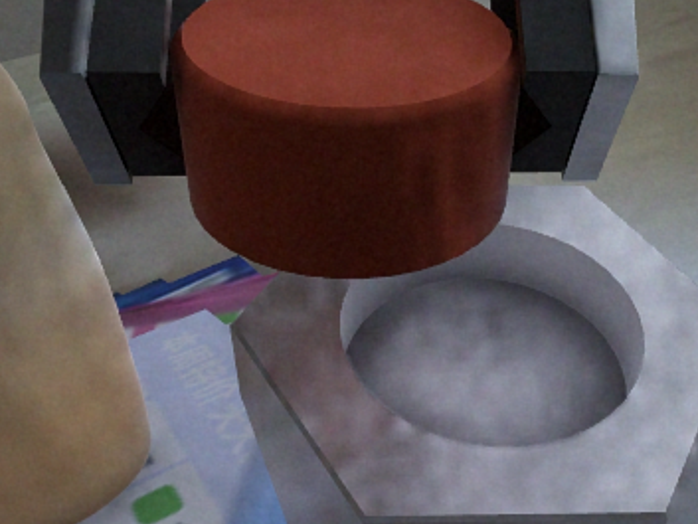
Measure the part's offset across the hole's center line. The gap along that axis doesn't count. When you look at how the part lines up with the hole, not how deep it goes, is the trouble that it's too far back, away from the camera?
Yes

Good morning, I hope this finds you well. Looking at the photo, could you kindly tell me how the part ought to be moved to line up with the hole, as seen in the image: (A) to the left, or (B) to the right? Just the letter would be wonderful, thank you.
B

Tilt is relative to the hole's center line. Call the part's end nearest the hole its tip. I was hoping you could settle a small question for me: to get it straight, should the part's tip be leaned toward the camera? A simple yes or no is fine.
No

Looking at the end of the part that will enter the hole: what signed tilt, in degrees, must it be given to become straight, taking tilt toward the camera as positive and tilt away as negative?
-7°
